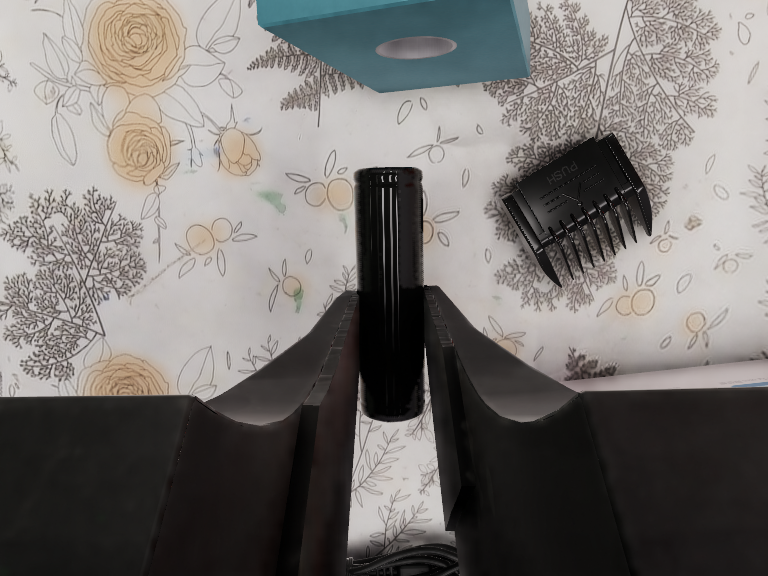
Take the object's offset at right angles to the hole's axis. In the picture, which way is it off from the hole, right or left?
left
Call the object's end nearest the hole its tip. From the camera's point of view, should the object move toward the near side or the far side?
Toward the far side.
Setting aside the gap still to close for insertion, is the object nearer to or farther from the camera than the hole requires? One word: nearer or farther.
nearer
